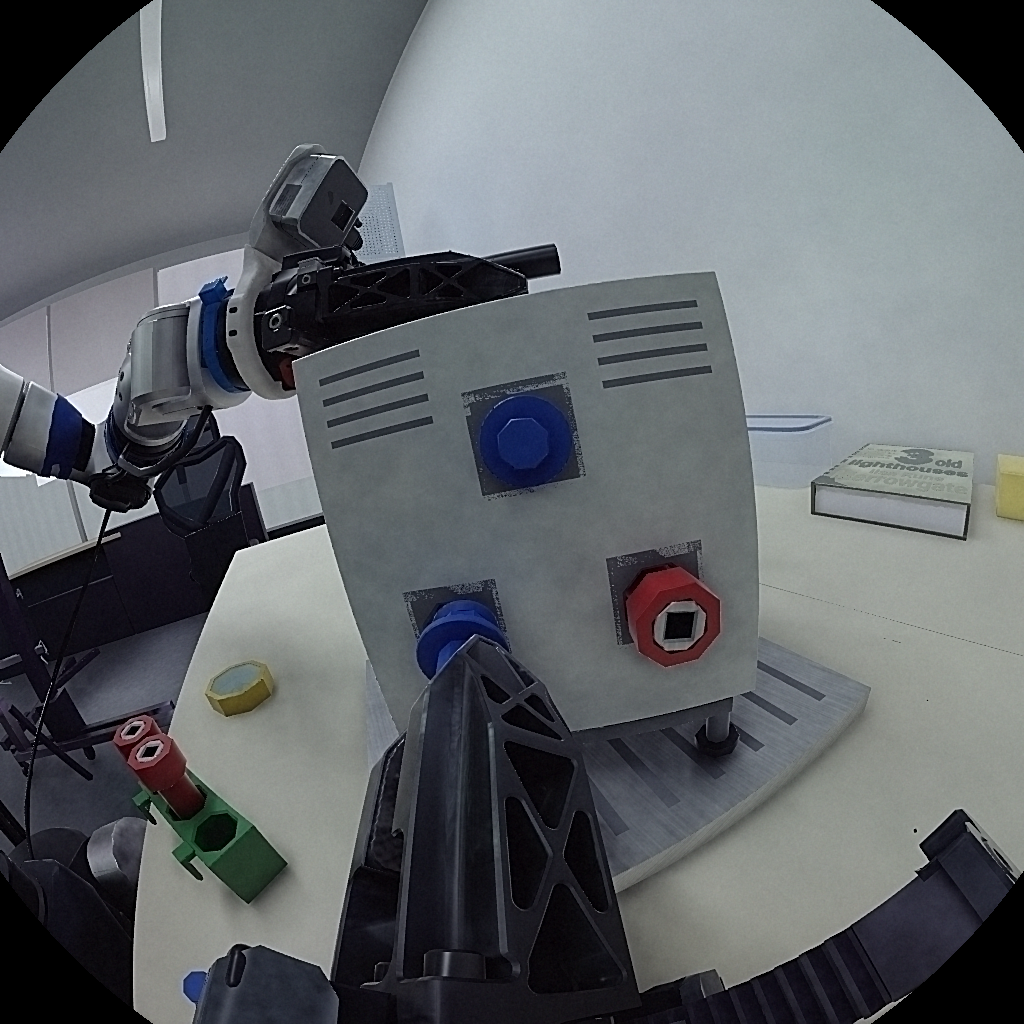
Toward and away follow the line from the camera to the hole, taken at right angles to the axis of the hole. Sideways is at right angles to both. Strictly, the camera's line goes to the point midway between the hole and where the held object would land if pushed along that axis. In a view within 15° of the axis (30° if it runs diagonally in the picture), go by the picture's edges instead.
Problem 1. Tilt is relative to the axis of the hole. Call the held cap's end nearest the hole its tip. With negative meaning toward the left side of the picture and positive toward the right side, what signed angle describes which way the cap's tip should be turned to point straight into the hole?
+8°
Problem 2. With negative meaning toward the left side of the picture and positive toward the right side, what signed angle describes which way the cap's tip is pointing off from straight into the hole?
-8°
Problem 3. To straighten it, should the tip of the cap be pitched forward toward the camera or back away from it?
The tip should be pitched back away from the camera.
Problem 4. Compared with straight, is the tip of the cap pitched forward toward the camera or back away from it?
The tip is pitched forward toward the camera.
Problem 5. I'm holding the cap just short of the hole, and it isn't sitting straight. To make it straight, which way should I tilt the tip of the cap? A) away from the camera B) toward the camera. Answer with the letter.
A
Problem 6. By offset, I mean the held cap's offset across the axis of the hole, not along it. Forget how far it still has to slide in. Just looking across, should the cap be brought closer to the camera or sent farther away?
farther away
